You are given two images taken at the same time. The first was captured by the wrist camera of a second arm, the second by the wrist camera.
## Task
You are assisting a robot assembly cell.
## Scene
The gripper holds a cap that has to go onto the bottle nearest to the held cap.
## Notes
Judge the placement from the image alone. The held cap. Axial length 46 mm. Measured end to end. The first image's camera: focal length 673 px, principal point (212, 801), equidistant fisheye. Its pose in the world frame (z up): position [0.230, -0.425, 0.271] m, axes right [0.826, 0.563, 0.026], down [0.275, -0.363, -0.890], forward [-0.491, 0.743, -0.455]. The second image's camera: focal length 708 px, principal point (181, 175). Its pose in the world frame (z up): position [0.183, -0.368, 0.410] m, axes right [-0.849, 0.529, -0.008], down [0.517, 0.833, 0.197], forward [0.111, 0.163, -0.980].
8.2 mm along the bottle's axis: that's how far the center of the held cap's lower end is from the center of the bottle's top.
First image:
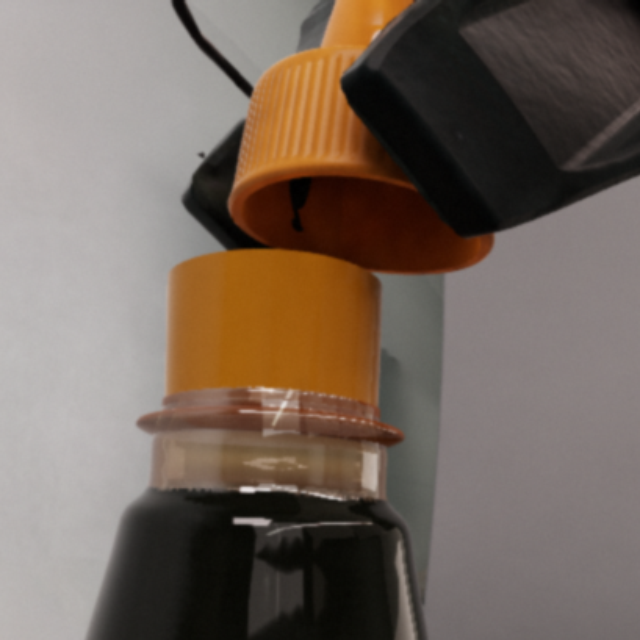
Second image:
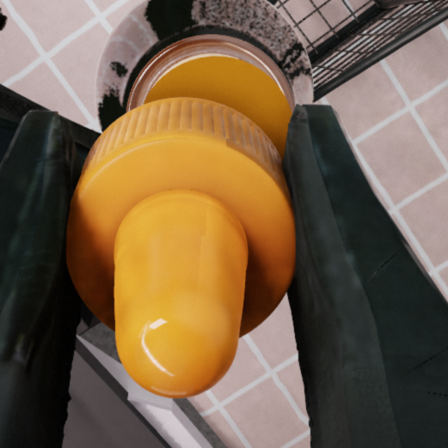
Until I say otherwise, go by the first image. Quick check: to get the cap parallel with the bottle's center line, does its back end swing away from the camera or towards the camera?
towards
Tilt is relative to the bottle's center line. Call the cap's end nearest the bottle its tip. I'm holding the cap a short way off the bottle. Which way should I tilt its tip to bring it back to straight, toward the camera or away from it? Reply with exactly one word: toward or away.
away
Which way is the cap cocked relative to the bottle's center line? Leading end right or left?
left
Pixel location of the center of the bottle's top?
(274, 282)
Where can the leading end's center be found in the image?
(360, 229)
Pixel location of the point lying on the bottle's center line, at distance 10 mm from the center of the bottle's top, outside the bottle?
(276, 211)
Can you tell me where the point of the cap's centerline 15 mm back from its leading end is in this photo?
(370, 135)
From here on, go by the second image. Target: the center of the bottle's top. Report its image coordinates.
(215, 136)
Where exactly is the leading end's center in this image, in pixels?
(183, 199)
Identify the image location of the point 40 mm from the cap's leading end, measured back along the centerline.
(175, 332)
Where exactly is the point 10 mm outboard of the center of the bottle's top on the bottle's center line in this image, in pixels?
(218, 145)
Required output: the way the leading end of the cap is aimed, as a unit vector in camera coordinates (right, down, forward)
[0.02, -0.29, 0.96]
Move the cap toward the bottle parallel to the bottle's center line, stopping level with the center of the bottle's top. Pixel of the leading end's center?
(183, 188)
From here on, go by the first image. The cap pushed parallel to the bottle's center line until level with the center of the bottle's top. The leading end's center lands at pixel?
(359, 287)
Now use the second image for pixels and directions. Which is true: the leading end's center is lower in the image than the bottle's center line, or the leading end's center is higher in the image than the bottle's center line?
lower
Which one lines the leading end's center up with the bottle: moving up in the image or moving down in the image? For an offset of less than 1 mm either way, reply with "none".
up
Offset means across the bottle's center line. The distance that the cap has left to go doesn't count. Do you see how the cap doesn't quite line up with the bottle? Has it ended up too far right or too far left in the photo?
It's ended up too far left.
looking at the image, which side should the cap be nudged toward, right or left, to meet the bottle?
right
